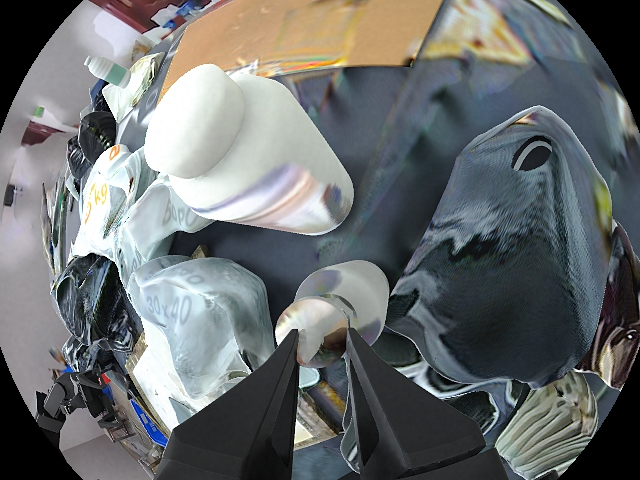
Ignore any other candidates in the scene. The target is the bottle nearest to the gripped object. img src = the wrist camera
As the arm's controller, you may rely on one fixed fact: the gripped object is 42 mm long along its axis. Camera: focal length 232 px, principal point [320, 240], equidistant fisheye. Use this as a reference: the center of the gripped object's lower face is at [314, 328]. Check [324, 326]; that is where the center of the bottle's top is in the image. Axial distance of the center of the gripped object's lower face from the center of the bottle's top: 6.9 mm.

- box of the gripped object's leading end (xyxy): [281, 295, 348, 358]
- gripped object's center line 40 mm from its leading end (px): [303, 358]
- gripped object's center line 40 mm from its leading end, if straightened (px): [281, 358]
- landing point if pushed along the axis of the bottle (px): [318, 324]
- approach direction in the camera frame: [0.31, 0.04, 0.95]
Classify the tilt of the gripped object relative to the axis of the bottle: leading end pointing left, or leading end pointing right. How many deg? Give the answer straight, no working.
left, 13°
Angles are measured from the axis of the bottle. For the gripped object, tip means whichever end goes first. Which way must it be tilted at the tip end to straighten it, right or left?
right
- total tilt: 13°
